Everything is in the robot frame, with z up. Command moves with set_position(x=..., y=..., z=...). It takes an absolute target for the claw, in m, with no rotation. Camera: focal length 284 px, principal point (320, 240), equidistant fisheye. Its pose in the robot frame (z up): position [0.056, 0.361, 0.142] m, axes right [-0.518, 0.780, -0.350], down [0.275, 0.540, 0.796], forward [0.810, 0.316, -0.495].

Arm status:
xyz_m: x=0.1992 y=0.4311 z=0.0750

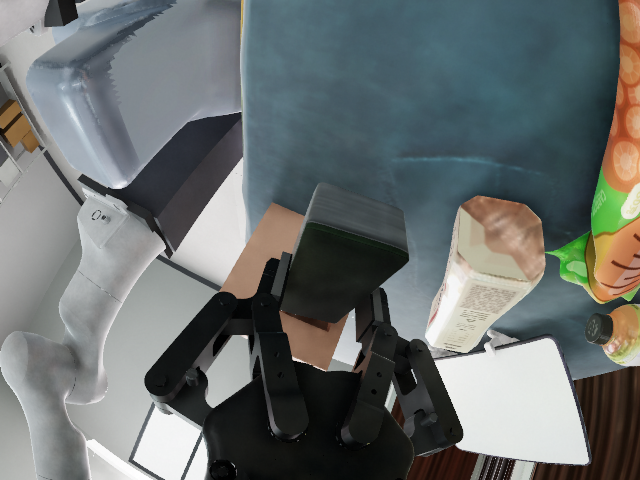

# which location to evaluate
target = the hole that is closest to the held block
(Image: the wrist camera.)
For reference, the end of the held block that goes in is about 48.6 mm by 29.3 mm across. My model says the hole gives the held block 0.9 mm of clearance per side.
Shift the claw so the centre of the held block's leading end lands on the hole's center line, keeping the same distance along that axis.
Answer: set_position(x=0.1994, y=0.4305, z=0.0752)
